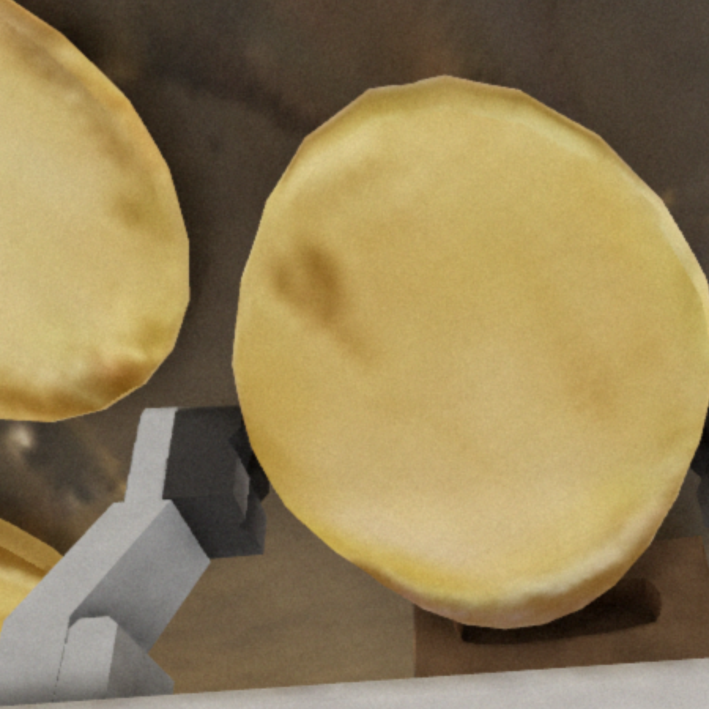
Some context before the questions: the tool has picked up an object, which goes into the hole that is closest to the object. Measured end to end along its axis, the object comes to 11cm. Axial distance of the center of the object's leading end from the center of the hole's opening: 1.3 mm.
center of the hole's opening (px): (556, 611)
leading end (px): (522, 615)
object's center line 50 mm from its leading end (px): (494, 462)
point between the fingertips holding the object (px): (477, 408)
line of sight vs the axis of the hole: 24 degrees
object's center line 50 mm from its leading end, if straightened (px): (495, 485)
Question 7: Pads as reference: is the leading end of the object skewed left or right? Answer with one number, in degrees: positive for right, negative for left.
+7
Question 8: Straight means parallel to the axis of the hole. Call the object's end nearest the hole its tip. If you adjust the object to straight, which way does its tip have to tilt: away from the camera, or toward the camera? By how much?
Away from the camera, 5 degrees
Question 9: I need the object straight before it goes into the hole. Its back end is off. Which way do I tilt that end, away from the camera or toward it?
Toward the camera.
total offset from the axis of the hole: 7 mm
